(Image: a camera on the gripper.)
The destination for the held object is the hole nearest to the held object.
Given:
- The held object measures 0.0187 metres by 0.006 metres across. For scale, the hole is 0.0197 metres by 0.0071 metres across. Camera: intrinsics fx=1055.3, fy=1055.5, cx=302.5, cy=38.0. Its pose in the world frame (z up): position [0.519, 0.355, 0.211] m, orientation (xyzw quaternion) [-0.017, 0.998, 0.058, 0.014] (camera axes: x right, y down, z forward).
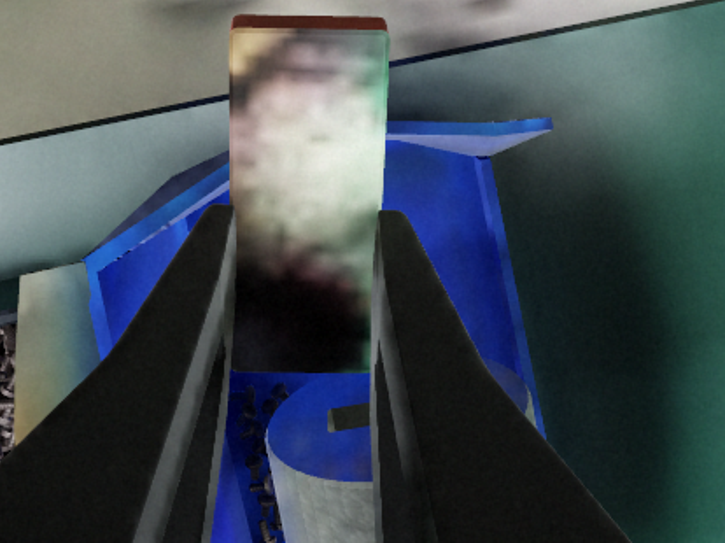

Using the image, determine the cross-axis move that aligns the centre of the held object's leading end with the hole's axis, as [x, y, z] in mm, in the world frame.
[-10.5, -2.3, -9.0]
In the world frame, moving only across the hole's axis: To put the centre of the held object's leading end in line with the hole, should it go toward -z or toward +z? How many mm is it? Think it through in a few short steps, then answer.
Move to the right ≈ 11.4 mm, along [-0.97, -0.22, -0.07]
Move further from the camera ≈ 8.2 mm, along [0.07, 0.02, -1.00]
z: 11.4 × -0.07 + 8.2 × -1.0 = -9.0 mm
So: 9.0 mm -z
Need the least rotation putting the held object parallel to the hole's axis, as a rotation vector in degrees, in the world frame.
[12, 3, 12]
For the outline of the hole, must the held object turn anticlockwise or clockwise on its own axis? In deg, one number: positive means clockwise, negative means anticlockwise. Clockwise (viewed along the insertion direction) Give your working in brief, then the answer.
Across its leading end, its midline runs from [231, 360] to [372, 361]
Matched to the hole, that would run from [231, 359] to [372, 362]
So it's rolled about 0°
So: 0
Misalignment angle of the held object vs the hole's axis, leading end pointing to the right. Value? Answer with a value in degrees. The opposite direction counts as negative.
-11
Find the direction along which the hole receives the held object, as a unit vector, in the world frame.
[-0.22, 0.98, 0.00]
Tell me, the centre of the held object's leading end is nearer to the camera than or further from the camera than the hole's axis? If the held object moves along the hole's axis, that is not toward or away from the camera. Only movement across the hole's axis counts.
Nearer
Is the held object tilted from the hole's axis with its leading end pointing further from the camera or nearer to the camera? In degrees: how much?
13 degrees further
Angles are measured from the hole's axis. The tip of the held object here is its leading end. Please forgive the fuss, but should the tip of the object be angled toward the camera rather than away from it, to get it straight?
Yes
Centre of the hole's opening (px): [395, 409]
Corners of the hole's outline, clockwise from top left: [327, 409], [461, 386], [468, 409], [327, 433]
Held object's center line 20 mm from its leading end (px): [304, 226]
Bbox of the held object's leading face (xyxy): [229, 346, 373, 376]
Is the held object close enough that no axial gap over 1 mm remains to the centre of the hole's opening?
No
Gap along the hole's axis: 13.1 mm
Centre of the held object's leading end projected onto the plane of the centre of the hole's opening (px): [320, 453]
